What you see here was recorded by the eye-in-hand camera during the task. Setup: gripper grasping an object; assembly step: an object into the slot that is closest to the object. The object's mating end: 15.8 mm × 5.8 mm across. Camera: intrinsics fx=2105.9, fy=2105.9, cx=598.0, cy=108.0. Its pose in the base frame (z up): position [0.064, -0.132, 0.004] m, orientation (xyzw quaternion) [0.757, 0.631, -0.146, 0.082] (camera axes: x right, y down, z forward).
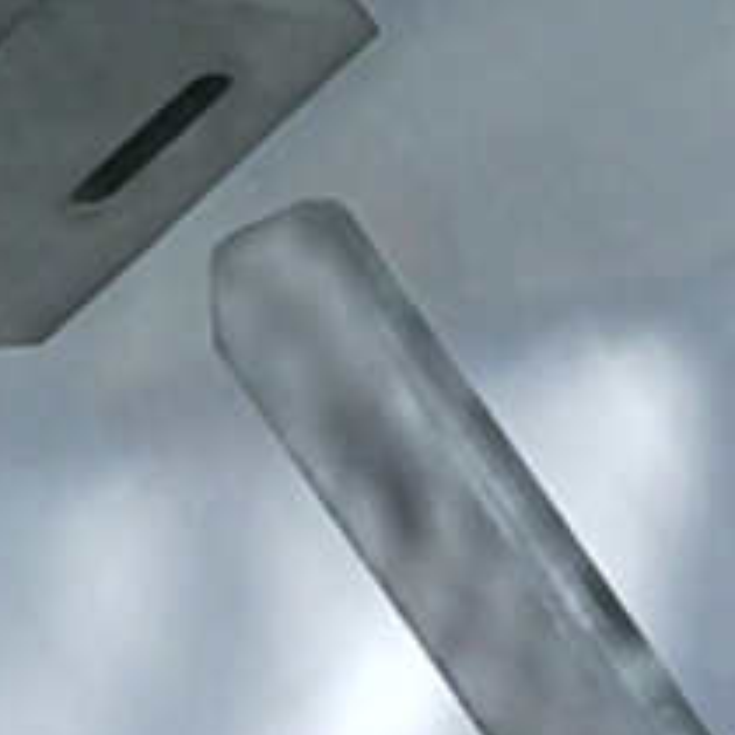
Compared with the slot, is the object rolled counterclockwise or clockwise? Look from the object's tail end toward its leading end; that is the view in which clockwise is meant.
Counterclockwise
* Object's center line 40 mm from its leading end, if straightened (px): [530, 634]
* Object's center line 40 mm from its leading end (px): [528, 637]
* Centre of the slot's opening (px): [151, 139]
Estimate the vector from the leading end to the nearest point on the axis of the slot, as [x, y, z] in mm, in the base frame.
[0.5, -1.0, 2.3]
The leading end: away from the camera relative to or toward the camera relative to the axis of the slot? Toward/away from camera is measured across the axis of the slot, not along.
Away
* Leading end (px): [241, 226]
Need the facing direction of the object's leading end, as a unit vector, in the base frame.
[-0.88, -0.47, 0.02]
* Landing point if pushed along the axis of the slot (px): [175, 132]
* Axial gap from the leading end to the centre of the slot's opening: 9.9 mm
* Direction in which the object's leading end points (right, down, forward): [-0.59, -0.78, 0.23]
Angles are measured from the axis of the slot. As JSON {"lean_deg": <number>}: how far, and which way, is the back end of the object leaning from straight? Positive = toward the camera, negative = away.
{"lean_deg": -2}
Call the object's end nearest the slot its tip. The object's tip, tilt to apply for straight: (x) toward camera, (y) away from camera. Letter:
y
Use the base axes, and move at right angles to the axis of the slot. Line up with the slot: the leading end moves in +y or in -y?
-y
